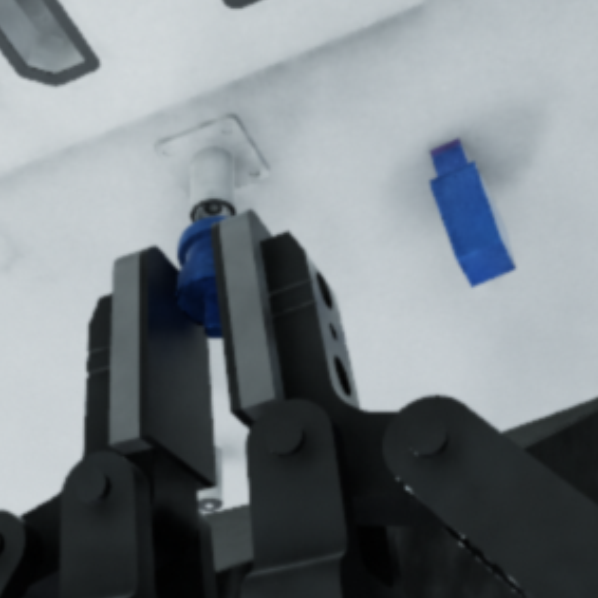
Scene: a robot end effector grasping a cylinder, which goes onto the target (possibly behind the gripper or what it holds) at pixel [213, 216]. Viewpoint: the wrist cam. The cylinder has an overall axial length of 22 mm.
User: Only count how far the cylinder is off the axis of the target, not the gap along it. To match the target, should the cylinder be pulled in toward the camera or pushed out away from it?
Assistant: Pulled in
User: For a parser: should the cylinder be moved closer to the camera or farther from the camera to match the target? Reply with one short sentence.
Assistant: It should be moved closer to the camera.
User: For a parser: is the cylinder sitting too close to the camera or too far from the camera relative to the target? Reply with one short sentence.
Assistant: It is too far from the camera.
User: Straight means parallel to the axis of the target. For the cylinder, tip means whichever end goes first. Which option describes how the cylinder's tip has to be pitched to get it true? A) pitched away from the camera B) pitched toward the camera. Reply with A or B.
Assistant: B
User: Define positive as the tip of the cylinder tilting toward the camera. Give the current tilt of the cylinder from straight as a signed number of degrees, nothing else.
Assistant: -6
